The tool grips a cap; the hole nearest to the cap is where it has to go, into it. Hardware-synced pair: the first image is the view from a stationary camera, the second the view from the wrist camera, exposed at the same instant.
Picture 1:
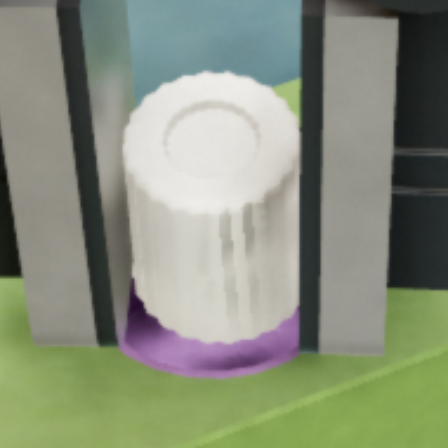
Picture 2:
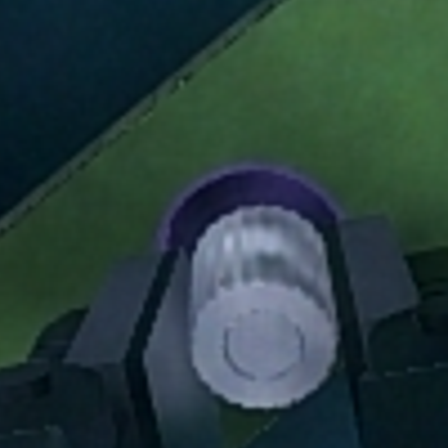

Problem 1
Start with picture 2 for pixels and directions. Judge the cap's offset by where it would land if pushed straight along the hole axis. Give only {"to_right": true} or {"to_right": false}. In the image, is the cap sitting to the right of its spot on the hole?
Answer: {"to_right": true}
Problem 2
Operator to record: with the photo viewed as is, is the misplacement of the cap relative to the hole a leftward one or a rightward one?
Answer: Rightward
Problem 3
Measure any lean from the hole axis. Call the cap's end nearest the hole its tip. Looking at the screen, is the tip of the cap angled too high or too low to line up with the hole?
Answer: Too high
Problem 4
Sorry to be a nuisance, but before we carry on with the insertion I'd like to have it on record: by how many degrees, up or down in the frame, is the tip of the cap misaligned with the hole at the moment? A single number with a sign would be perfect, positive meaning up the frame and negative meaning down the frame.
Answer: +10.0°
